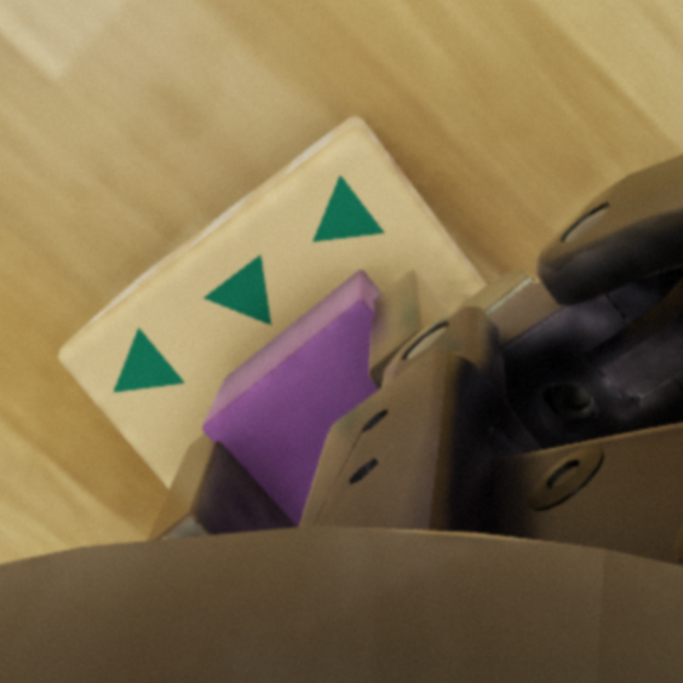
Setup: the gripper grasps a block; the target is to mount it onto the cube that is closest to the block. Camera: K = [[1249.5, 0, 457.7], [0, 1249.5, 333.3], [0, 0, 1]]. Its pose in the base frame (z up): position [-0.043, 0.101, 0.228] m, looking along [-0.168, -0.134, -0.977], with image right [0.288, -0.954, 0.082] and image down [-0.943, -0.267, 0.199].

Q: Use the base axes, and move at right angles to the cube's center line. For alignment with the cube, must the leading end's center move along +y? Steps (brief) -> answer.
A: Move right ≈ -3.9 mm, along [0.29, -0.96, 0.00]
Move down in the image ≈ -0.1 mm, along [-0.96, -0.29, 0.00]
y: -3.9 × -0.96 + -0.1 × -0.29 = 3.8 mm
Final answer: yes

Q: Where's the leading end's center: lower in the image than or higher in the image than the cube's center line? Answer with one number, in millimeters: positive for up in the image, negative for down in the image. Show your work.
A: Leading end at (350,392), cube at (323,389)
Gap along the axis ≈ 1.1 mm
Pushed straight on, it lands at (350,390)
Its miss has a component of 1.0 px down in the image
Scale that way ≈ 6.83 px/mm
Offset = 1.0 / 6.83 = 0.1 mm
Final answer: -0.1

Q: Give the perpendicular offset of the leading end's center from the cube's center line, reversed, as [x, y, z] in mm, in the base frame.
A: [-1.0, 3.7, 0.0]

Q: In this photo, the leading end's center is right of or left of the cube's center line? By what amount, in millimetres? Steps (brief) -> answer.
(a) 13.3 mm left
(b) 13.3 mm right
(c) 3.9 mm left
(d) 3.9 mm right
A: Leading end at (350,392), cube at (323,389)
Gap along the axis ≈ 1.1 mm
Pushed straight on, it lands at (350,390)
Its miss has a component of 27.2 px right
Scale that way ≈ 7.06 px/mm
Offset = 27.2 / 7.06 = 3.9 mm
Final answer: d

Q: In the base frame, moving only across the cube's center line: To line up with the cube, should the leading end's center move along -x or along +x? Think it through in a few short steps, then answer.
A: Move right ≈ -3.9 mm, along [0.29, -0.96, 0.00]
Move down in the image ≈ -0.1 mm, along [-0.96, -0.29, 0.00]
x: -3.9 × 0.29 + -0.1 × -0.96 = -1.0 mm
Final answer: -x

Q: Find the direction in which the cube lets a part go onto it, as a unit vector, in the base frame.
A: [0.00, 0.00, -1.00]

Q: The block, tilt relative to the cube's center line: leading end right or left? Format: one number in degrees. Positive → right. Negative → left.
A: 0

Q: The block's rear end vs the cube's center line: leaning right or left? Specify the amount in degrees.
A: 0 deg

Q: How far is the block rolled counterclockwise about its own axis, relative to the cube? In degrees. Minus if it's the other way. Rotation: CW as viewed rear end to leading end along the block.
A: 2

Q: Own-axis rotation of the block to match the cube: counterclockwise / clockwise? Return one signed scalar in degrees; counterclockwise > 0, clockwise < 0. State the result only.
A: -2

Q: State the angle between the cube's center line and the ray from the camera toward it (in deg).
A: 14 deg

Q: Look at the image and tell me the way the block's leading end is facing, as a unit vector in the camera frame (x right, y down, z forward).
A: [-0.07, -0.20, 0.98]

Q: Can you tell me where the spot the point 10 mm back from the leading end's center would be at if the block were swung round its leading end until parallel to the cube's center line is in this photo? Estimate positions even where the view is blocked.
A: (350,410)

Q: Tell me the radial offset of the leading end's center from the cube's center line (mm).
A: 3.9 mm
